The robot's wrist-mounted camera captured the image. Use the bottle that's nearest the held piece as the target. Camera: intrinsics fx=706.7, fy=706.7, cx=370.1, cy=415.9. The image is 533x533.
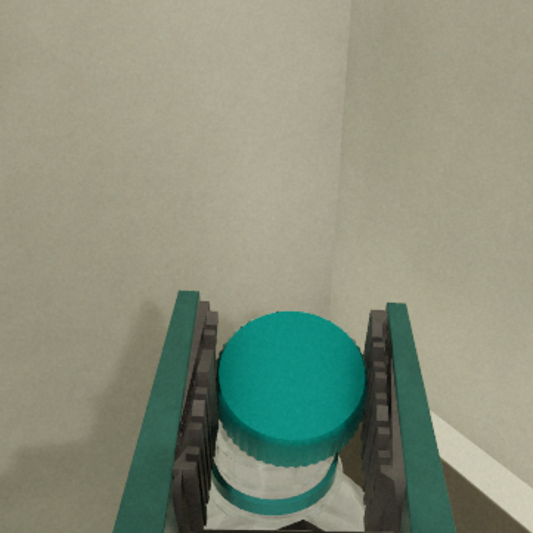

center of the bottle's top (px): (274, 419)
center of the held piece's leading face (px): (291, 398)
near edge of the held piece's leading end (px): (290, 468)
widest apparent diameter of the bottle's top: 127 px
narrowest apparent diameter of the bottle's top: 91 px
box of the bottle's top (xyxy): [210, 377, 336, 468]
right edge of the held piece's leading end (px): (364, 400)
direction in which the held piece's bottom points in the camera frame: [-0.13, 0.41, 0.90]
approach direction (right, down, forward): [-0.10, 0.69, 0.72]
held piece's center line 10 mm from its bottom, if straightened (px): (292, 364)
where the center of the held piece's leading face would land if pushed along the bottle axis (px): (290, 419)
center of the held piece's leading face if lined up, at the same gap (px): (274, 398)
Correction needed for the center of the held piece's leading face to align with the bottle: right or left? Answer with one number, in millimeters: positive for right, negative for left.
-3.6
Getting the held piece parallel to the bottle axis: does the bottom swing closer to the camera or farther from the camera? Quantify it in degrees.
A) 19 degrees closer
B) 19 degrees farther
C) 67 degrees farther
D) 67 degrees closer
A
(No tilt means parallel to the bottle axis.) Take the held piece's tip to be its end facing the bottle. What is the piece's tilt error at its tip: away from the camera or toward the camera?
The tip is off by 19° away from the camera.
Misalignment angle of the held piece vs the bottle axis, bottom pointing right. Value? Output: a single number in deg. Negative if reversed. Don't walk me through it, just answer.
-1
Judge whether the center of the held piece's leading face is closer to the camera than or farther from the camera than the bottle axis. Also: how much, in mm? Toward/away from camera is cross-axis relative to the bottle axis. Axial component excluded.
farther, 0.1 mm
